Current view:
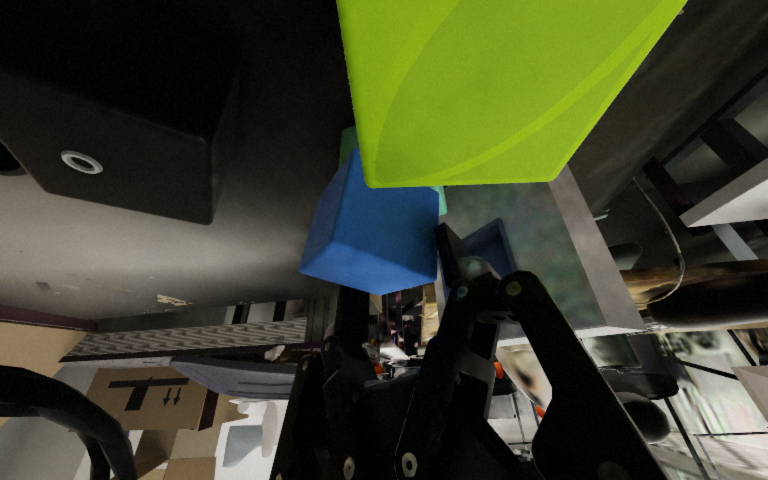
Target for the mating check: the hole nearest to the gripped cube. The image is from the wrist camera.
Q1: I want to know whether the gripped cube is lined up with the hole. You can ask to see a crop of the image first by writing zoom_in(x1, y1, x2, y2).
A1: zoom_in(260, 130, 600, 470)
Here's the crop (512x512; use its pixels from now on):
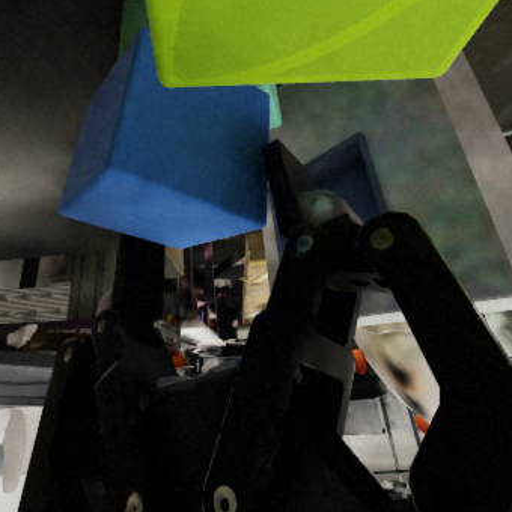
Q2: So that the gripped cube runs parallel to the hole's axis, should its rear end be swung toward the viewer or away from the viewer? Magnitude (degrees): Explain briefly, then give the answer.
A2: If it were straight, the gripped cube would be seen about 60° from end-on
It's seen about 60° from end-on
Its rear end leans 60 - 60 = 0°
So: 0°
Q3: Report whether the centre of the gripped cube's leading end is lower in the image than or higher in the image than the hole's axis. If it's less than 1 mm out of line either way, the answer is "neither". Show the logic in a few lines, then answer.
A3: Leading end at (223, 177), hole at (321, 221)
Gap along the axis ≈ 59.8 mm
Pushed straight in, it lands at (327, 200)
Its miss has a component of 22.0 px toward the top of the picture
Scale that way ≈ 2.04 px/mm
Offset = 22.0 / 2.04 = 10.8 mm
So: higher
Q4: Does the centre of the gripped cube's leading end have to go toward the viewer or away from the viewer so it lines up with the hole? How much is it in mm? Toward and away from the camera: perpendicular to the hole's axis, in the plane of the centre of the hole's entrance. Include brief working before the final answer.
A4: Leading end at (223, 177), hole at (321, 221)
Gap along the axis ≈ 59.8 mm
Pushed straight in, it lands at (327, 200)
Its miss has a component of 2.2 px toward the viewer
Scale that way ≈ 1.55 px/mm
Offset = 2.2 / 1.55 = 1.4 mm
So: 1.4 mm away
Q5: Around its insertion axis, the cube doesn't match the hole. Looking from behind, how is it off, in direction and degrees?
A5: Clockwise by 6°
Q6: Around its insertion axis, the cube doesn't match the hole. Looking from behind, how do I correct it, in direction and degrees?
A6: Counter-clockwise by 6°
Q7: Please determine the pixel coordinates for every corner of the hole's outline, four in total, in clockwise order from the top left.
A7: (272, 189), (360, 138), (396, 269), (287, 294)
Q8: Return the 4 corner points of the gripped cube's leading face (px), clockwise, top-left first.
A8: (195, 144), (275, 92), (268, 228), (179, 250)
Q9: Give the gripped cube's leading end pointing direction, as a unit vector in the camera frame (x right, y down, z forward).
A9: [0.85, 0.33, 0.41]
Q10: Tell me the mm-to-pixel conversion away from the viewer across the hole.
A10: 1.5
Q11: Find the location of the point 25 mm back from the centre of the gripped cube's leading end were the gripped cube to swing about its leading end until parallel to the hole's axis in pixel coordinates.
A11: (170, 165)
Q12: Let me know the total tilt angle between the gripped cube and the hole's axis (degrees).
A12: 8
